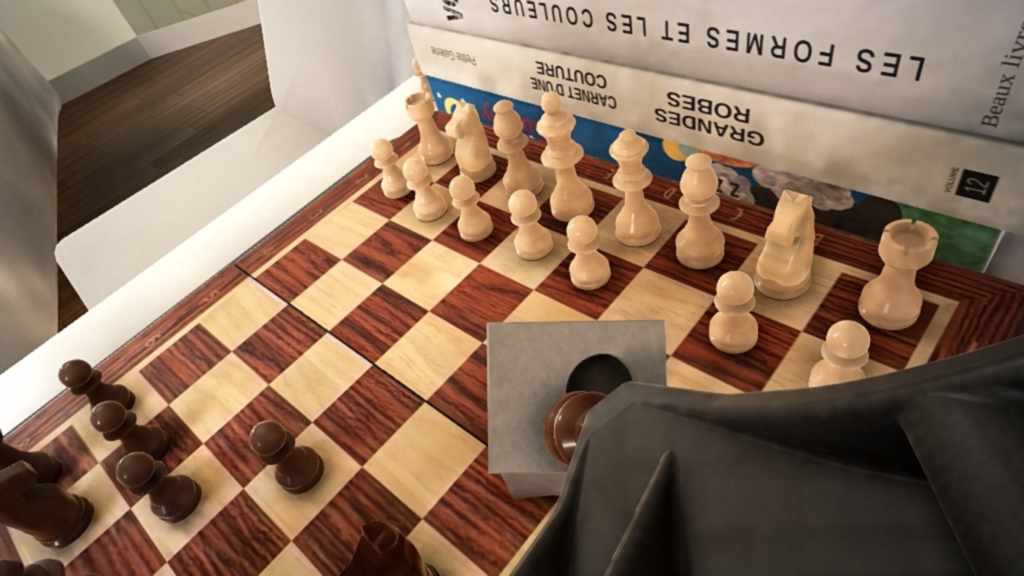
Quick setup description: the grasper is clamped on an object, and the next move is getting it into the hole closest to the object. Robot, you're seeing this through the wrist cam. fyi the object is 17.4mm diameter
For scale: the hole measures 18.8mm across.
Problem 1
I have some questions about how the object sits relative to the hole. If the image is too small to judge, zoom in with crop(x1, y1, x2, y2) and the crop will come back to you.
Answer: crop(460, 316, 720, 576)
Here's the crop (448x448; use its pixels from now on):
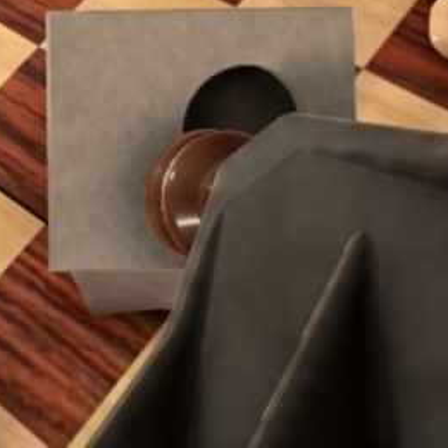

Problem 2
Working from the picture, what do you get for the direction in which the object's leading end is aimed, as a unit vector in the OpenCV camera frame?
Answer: [-0.33, 0.12, 0.93]

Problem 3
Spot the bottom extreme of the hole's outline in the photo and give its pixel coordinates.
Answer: (251, 201)

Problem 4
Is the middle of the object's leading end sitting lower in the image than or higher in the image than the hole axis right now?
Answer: Lower

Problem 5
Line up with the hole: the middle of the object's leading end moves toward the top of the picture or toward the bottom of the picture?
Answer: Up

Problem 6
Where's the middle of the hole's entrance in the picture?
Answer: (250, 132)

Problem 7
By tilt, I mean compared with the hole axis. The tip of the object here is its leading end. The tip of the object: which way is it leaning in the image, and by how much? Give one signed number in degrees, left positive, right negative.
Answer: 21°

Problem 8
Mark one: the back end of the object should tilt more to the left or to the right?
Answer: left

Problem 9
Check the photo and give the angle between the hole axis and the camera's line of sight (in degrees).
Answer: 9

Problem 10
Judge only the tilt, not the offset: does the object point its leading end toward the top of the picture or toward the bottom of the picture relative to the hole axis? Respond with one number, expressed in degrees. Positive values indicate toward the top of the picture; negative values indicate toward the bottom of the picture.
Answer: -3

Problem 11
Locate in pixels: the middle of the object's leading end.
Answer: (204, 194)

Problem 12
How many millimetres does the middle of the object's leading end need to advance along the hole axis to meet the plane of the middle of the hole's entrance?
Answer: Unclear when looking along the axis: roughly 2 to 18 mm. A side view would settle it.

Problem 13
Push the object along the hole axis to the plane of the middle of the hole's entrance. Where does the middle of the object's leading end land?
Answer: (200, 188)
